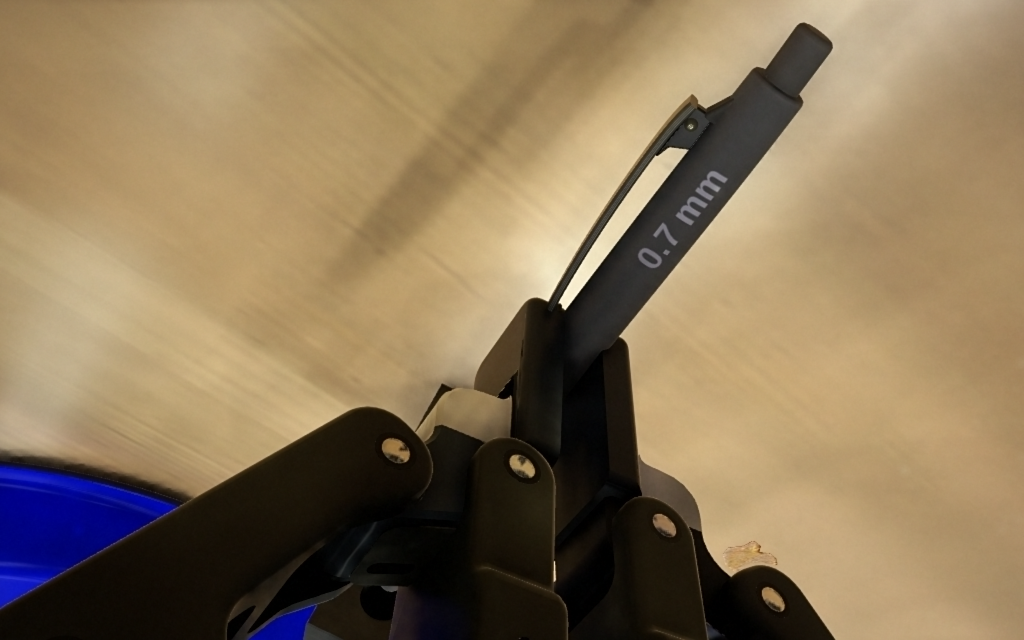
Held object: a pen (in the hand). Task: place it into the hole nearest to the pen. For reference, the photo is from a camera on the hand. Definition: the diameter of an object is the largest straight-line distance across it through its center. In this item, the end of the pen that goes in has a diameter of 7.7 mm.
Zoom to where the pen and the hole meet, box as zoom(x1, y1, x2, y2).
zoom(340, 540, 440, 640)
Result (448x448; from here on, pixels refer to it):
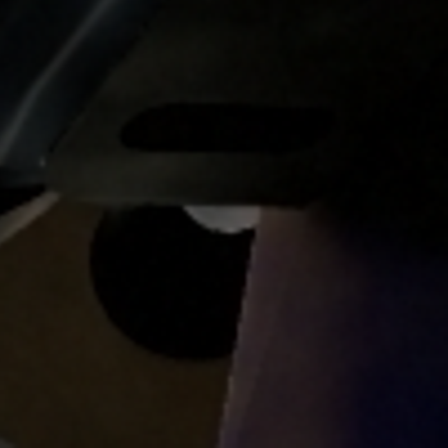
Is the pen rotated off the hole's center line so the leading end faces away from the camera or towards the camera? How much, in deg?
15.5 deg towards
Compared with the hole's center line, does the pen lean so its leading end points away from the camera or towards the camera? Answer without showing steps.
towards
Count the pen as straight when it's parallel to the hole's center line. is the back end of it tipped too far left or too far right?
right
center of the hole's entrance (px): (193, 261)
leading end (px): (214, 200)
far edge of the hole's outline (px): (221, 169)
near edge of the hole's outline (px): (165, 356)
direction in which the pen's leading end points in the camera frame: [-0.50, 0.71, 0.50]
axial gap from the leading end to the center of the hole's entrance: 6.8 mm
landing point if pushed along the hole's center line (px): (195, 263)
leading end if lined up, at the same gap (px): (212, 198)
